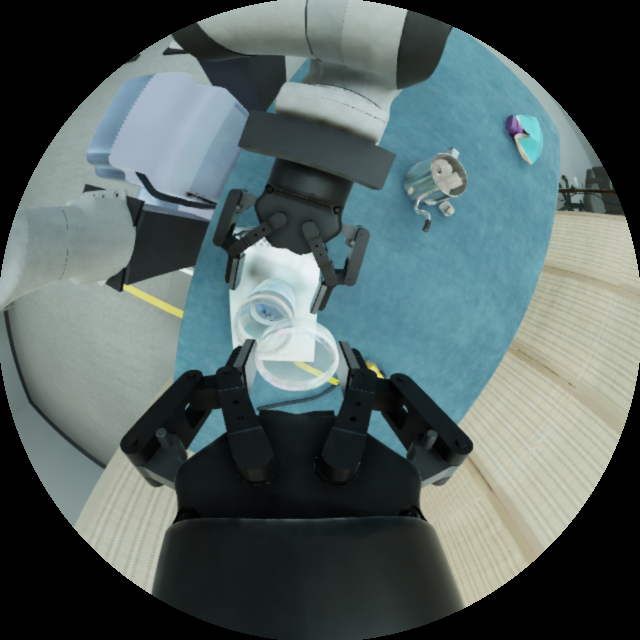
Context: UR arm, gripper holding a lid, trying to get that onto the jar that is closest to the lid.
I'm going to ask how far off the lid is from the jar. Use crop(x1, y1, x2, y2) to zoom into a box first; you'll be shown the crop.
crop(130, 250, 350, 470)
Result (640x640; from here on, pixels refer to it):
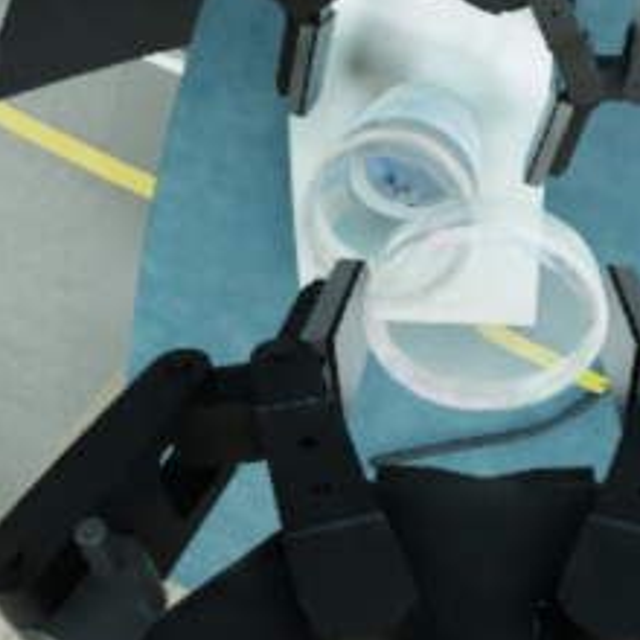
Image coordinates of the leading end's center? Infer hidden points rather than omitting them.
[485, 300]
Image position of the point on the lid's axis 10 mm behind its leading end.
[484, 327]
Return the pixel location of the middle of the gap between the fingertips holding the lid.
[485, 303]
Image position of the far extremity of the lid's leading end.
[462, 380]
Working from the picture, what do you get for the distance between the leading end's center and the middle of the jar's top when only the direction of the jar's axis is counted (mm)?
38 mm
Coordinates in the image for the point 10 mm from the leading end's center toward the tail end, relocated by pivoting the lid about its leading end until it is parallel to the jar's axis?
[484, 320]
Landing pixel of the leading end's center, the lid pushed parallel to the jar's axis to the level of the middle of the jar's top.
[486, 239]
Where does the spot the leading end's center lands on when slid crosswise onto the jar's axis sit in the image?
[359, 294]
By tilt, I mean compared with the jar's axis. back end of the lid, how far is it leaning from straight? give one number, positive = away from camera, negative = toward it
+10°
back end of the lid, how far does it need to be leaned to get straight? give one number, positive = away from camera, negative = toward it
-10°
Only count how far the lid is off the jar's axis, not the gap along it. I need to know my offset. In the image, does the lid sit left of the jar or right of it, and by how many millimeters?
Right of it, 30 mm
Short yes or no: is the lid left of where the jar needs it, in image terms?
No
